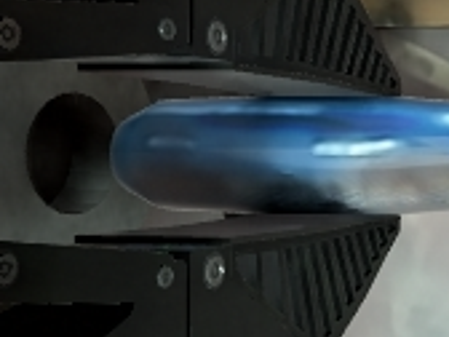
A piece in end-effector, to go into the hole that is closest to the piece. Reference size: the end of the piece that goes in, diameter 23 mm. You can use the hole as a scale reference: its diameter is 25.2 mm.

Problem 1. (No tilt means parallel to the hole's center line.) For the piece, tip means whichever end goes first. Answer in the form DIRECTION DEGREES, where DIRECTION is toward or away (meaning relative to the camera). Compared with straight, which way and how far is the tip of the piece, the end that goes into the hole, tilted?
toward 2

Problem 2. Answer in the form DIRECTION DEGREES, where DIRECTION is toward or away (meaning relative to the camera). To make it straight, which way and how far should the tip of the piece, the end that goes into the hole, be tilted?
away 2

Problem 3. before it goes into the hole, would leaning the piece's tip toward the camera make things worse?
yes

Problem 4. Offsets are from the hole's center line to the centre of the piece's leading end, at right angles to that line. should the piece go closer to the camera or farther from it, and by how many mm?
closer to the camera, 4.3 mm

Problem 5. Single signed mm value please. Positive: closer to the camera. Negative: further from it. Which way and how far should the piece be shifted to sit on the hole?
4.3
